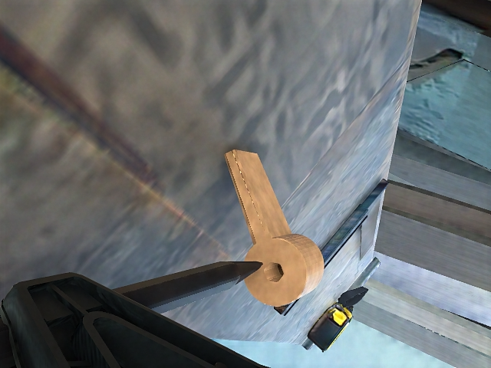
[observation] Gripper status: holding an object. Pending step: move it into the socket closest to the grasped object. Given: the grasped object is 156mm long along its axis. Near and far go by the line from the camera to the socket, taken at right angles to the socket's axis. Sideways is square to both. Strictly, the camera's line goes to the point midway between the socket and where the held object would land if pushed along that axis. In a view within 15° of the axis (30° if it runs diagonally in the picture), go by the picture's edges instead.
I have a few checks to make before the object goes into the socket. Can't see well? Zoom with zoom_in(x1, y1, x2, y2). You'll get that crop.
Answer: zoom_in(210, 210, 310, 310)
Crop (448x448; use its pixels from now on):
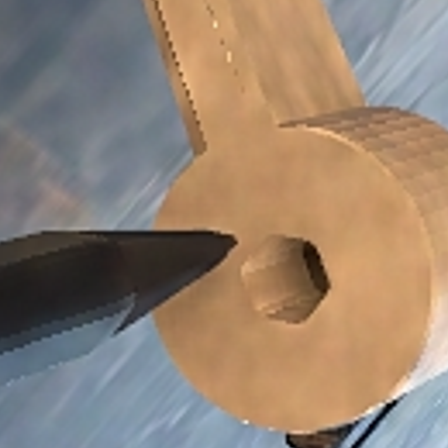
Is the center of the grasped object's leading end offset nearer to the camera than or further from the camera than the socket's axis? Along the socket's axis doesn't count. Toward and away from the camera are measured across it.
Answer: further
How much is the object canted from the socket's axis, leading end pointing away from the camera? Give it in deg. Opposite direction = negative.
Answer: -3.8
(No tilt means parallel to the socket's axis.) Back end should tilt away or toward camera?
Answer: toward
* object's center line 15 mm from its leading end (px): x=125, y=274
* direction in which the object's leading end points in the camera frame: [0.45, 0.00, 0.90]
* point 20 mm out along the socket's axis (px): x=167, y=323
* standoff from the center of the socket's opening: 2 mm
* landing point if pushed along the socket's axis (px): x=243, y=237
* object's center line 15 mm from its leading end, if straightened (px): x=139, y=270
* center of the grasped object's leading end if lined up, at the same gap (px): x=272, y=283
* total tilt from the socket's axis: 3.8 deg
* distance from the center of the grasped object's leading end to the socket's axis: 4 mm
